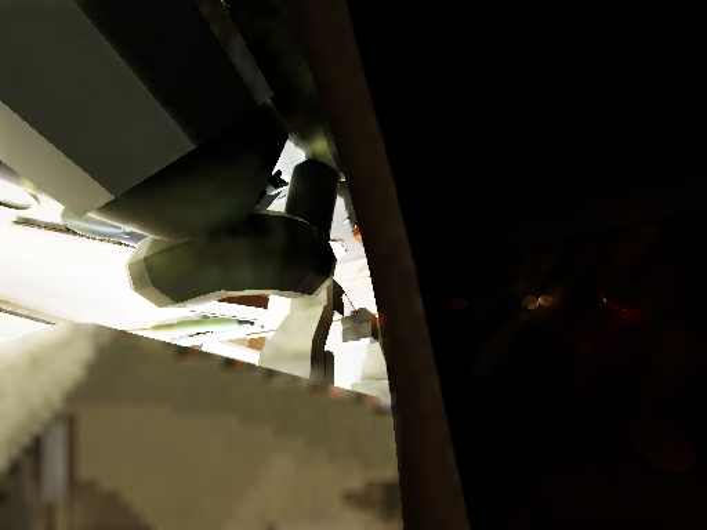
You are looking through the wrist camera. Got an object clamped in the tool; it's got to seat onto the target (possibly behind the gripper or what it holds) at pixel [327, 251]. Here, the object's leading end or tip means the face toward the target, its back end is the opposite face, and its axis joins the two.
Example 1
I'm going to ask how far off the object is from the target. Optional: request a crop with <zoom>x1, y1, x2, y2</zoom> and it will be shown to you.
<zoom>270, 220, 410, 360</zoom>
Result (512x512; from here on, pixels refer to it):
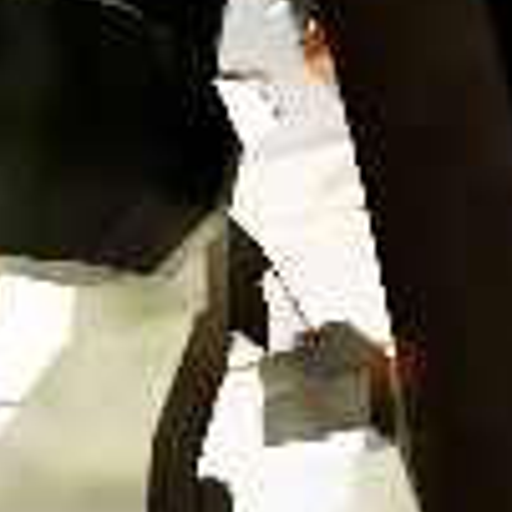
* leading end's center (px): x=237, y=300
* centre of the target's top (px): x=210, y=117
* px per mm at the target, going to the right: 6.3
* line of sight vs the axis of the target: 53°
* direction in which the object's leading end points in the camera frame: [-0.06, -0.82, 0.57]
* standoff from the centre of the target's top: 32.0 mm
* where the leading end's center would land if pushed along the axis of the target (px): x=238, y=121
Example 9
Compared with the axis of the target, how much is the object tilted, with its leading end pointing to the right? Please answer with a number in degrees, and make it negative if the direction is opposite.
-1
